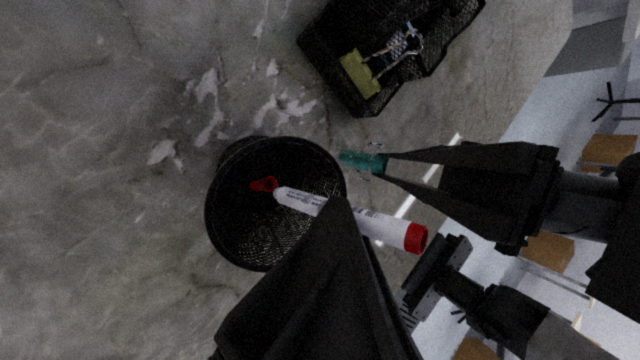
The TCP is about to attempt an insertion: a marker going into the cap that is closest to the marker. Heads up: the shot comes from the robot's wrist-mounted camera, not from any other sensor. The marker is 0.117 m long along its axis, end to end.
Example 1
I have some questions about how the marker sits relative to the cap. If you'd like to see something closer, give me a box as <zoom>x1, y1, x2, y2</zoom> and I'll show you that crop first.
<zoom>230, 150, 330, 250</zoom>
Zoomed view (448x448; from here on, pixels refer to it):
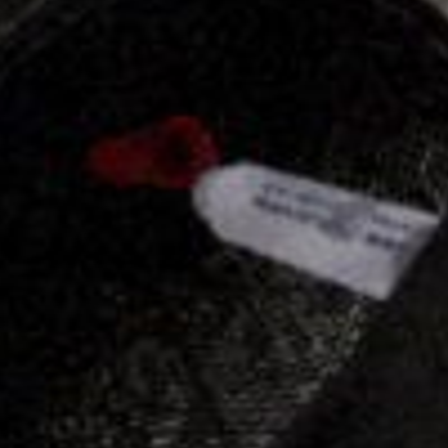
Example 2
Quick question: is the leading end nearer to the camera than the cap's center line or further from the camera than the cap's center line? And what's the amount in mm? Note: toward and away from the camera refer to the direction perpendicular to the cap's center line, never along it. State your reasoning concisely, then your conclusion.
Leading end at (191, 186), cap at (183, 151)
Gap along the axis ≈ 10.5 mm
Pushed straight in, it lands at (162, 188)
Its miss has a component of 25.1 px nearer to the camera
Scale that way ≈ 4.51 px/mm
Offset = 25.1 / 4.51 = 5.6 mm
Answer: nearer, 5.6 mm
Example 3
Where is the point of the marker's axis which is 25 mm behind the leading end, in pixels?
(274, 213)
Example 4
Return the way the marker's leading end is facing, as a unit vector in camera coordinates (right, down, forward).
[-0.73, -0.14, 0.67]
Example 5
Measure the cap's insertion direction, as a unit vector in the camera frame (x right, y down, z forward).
[-0.70, 0.09, 0.71]
